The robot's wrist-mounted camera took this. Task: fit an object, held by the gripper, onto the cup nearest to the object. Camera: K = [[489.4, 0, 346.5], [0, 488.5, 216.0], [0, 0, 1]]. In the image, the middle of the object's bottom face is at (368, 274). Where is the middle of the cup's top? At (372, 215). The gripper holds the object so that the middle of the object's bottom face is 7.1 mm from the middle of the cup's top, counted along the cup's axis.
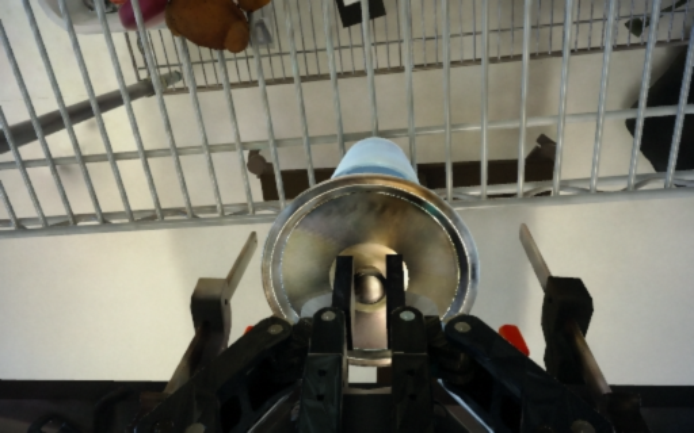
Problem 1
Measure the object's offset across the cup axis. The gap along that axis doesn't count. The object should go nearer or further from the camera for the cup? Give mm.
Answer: Nearer, 27 mm.
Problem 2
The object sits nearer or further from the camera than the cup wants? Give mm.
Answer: Further, 27 mm.
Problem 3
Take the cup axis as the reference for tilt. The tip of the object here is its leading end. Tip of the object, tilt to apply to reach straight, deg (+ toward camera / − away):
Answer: 4°
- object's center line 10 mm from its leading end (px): (368, 284)
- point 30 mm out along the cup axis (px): (369, 246)
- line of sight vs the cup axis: 25°
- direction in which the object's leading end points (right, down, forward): [0.06, -0.35, 0.93]
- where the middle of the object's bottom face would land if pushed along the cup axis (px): (369, 266)
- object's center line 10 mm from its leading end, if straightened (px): (367, 286)
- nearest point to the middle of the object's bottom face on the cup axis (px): (371, 221)
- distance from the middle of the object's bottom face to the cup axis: 27 mm
